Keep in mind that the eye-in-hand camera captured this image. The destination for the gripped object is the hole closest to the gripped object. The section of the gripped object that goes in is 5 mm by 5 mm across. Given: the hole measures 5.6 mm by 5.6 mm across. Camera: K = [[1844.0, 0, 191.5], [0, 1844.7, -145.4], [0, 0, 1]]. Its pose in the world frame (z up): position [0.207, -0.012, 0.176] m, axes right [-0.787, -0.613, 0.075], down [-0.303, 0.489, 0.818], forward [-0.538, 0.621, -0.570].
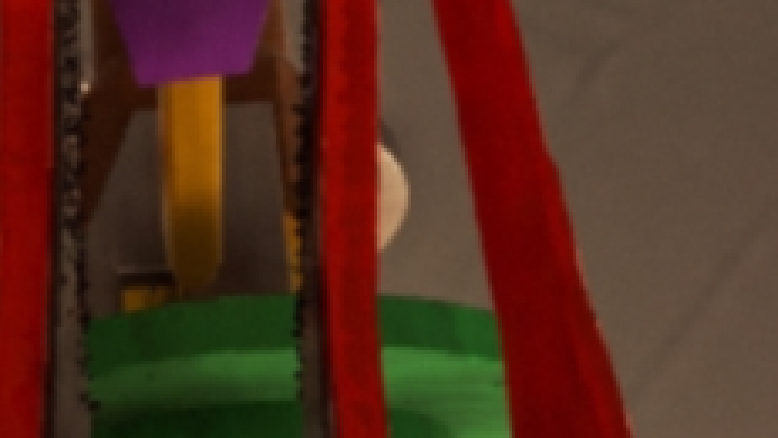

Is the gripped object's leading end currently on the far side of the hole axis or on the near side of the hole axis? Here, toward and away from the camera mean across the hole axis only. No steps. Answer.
Far side
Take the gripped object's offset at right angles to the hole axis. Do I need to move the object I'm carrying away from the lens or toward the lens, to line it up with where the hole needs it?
I need to move it toward the lens.
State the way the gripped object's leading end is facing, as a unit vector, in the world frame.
[-0.61, 0.78, 0.13]
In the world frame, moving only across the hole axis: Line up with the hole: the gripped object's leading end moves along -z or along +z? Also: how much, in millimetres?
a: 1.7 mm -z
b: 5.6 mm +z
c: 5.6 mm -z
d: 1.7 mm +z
d
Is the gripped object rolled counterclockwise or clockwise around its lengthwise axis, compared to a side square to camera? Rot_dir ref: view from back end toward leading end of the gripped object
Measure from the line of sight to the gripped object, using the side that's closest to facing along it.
Counterclockwise
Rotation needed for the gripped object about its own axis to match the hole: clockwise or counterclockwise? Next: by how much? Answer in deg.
4 degrees clockwise
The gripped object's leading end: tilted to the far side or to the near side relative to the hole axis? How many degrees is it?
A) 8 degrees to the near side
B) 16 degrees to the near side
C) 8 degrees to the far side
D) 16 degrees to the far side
A
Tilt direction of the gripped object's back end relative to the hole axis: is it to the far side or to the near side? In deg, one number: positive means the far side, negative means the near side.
8
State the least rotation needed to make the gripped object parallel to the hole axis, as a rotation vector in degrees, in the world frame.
[-6, -5, 0]
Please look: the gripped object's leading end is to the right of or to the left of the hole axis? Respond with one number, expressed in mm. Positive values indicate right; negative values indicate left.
3.9
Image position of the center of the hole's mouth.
(152, 298)
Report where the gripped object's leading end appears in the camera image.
(193, 268)
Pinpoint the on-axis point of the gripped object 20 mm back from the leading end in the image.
(190, 149)
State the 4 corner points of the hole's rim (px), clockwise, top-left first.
(119, 271), (180, 266), (185, 326), (122, 330)
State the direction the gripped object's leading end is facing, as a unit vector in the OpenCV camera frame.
[0.01, 0.68, 0.74]
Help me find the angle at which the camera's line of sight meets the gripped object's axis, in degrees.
30
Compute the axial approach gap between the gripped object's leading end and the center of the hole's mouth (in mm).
2.5
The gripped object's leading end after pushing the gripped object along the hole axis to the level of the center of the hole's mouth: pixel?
(193, 278)
